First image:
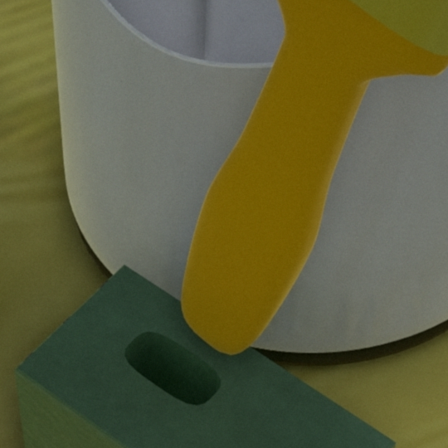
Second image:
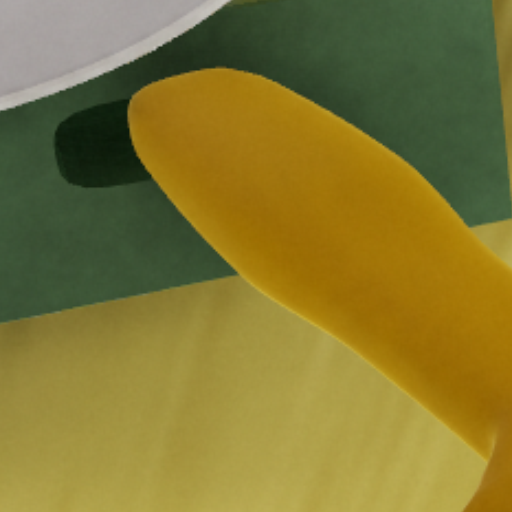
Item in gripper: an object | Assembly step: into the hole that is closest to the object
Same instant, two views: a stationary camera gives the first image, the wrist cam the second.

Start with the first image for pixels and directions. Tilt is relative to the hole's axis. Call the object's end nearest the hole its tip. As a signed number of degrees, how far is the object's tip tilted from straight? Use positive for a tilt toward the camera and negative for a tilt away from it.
-7°
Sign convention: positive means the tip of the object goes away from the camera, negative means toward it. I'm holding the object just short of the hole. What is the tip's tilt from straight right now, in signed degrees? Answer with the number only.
7
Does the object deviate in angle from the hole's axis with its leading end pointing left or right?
left
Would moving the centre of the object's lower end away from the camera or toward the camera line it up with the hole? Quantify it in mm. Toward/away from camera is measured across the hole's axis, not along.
3.7 mm toward
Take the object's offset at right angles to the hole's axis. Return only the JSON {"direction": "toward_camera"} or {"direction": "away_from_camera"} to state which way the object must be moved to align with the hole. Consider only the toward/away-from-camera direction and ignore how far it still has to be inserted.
{"direction": "toward_camera"}
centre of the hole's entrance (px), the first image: (172, 367)
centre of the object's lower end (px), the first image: (211, 335)
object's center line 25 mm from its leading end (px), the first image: (235, 277)
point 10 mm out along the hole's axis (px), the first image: (172, 341)
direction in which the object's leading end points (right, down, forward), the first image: [-0.12, 0.47, 0.87]
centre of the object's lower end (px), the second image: (175, 94)
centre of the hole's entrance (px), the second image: (143, 138)
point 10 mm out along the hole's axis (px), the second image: (154, 168)
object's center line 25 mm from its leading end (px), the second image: (252, 158)
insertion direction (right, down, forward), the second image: [-0.24, -0.32, 0.92]
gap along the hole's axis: 7.3 mm
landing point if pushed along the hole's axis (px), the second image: (167, 74)
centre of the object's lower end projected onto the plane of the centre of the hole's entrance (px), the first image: (210, 354)
